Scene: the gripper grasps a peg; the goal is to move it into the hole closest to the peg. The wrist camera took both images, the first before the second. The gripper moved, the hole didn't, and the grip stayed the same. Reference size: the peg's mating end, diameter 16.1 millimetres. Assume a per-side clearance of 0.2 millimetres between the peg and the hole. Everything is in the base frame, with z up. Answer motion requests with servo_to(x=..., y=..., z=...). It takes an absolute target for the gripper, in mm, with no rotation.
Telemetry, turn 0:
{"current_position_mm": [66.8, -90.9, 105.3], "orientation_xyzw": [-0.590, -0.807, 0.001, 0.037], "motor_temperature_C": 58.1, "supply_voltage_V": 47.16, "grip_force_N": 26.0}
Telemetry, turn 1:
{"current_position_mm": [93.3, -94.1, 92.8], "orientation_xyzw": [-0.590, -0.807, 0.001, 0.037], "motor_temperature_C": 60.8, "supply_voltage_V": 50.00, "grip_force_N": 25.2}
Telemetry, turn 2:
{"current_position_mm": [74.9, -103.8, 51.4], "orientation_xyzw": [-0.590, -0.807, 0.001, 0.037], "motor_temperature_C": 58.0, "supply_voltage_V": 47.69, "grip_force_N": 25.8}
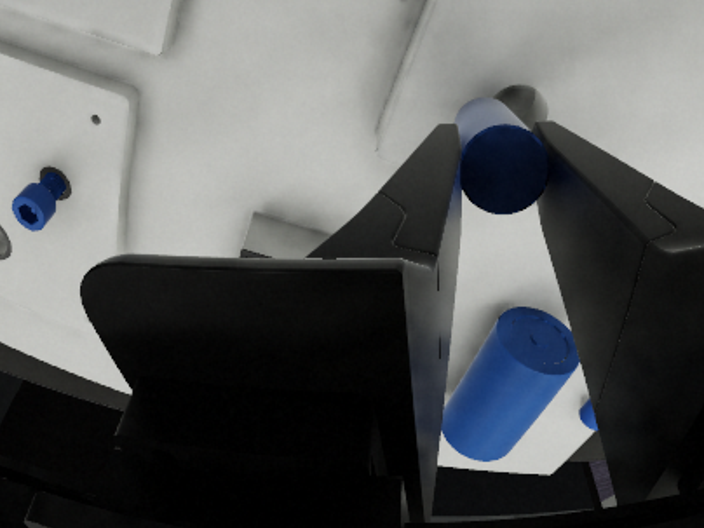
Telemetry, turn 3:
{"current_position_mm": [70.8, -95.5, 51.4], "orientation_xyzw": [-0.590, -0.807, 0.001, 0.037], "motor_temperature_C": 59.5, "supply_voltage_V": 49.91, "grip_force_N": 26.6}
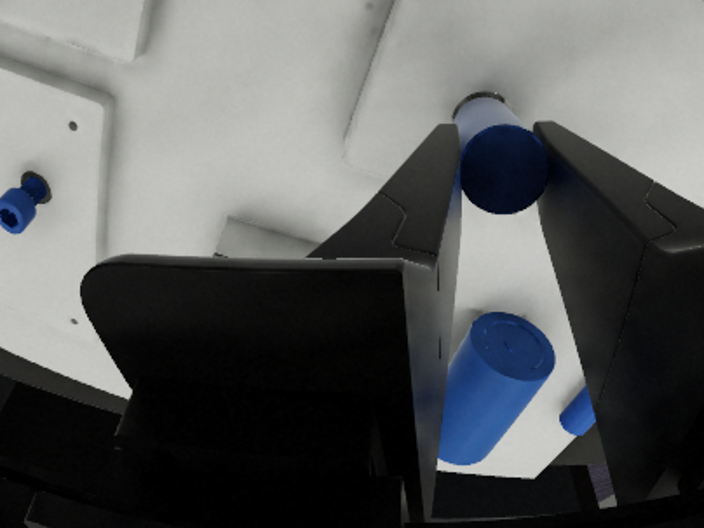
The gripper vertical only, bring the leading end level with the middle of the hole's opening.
servo_to(x=70.8, y=-95.5, z=48.2)
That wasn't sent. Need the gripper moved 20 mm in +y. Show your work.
Now at [70.8, -95.5, 51.4]
Move by [0.0, 20.0, 0.0]
x: 70.8 + 0.0 = 70.8
y: -95.5 + 20.0 = -75.5
z: 51.4 + 0.0 = 51.4
Final answer: servo_to(x=70.8, y=-75.5, z=51.4)
